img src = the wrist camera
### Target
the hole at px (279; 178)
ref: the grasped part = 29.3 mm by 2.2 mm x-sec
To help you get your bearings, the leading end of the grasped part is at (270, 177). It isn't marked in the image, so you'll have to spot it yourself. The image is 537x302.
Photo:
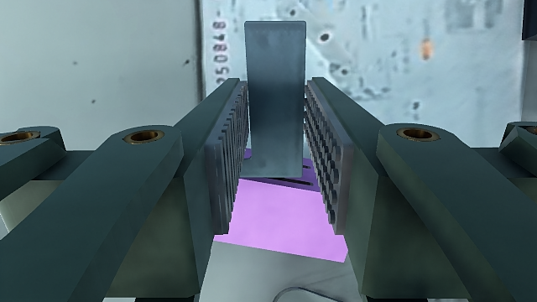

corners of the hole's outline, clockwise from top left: (248, 171), (310, 182), (310, 185), (248, 174)
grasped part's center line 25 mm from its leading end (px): (271, 124)
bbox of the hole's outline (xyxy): [248, 171, 310, 185]
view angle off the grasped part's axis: 62 deg
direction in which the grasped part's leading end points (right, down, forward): [-0.02, 0.92, 0.40]
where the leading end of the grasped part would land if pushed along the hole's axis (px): (268, 185)
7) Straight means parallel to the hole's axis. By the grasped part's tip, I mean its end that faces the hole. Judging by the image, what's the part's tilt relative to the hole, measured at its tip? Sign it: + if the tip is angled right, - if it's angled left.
8°
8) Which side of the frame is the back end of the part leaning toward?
Left
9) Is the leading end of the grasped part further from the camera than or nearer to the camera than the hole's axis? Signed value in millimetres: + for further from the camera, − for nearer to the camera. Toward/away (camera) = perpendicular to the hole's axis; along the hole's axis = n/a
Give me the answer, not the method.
-7.9
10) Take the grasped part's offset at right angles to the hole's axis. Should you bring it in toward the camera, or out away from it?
Out away from it
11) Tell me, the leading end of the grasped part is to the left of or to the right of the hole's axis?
left
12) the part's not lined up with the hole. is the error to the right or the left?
to the left
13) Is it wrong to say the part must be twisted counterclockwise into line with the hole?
Yes
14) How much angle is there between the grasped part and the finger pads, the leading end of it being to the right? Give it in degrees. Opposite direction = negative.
-2
